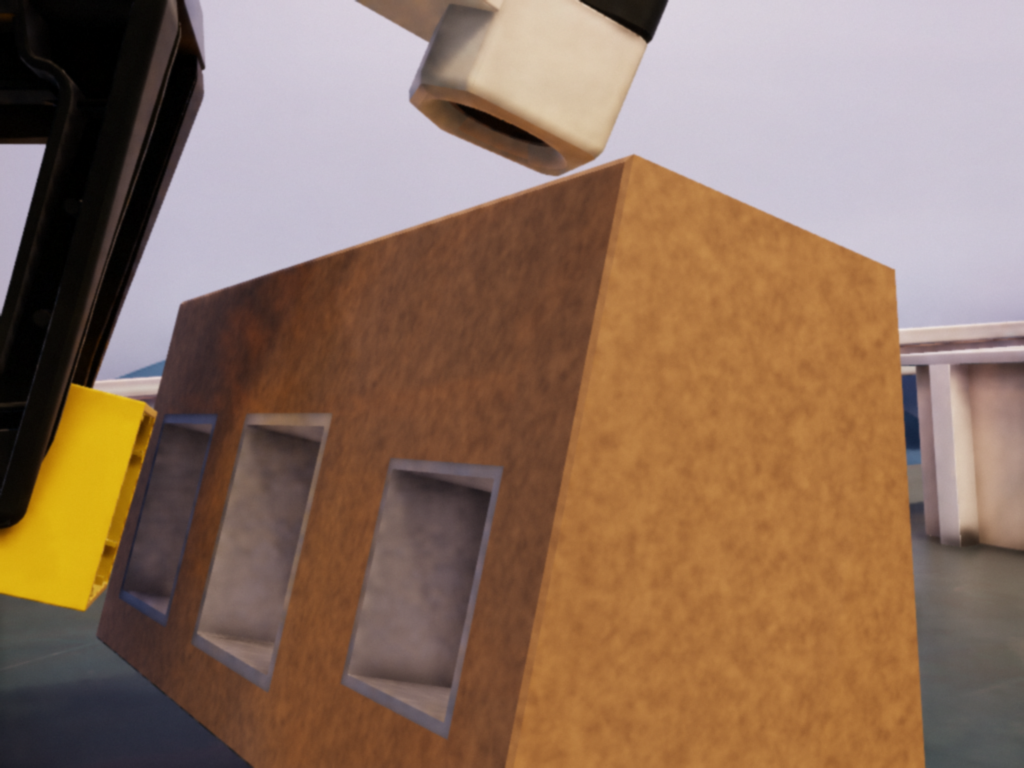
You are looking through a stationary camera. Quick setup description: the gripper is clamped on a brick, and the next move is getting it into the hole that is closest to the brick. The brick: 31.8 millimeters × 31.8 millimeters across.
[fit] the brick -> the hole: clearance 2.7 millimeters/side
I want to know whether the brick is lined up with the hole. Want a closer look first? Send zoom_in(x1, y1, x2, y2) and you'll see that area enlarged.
zoom_in(0, 218, 550, 768)
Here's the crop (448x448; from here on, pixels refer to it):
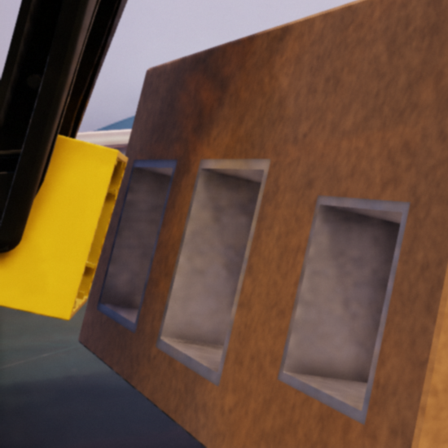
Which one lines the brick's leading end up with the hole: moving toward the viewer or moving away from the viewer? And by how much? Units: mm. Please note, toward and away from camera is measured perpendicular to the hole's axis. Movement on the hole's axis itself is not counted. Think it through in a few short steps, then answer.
Leading end at (101,231), hole at (208,260)
Gap along the axis ≈ 19.1 mm
Pushed straight in, it lands at (193,249)
Its miss has a component of 16.7 px away from the viewer
Scale that way ≈ 1.6 px/mm
Offset = 16.7 / 1.6 = 10.4 mm
=> 10.4 mm toward
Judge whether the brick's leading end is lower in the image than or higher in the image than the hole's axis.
Higher
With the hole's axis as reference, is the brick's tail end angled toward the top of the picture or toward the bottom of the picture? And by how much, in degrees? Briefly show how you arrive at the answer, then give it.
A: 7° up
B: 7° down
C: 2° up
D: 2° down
Leading end at (101,231)
10 mm back along its center line: (49,219)
If it were straight, that would be at (49,221)
The difference has a component of 2.3 px toward the top of the picture
At about 5.23 px/mm, that's 2.3 / 5.23 = 0.4 mm
Its tail end leans asin(0.4 / 10) = 2° that way, so its leading end points toward the bottom of the picture
=> C
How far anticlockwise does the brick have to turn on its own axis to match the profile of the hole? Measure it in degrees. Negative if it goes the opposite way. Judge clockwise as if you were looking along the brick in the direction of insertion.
+2
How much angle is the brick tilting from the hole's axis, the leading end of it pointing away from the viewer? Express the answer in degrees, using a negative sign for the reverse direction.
-17
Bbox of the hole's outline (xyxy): [160, 168, 264, 373]
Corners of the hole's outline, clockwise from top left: (201,168), (264,169), (217,373), (160,338)
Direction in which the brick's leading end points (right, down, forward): [0.94, 0.27, 0.22]
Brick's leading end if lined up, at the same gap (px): (112,241)
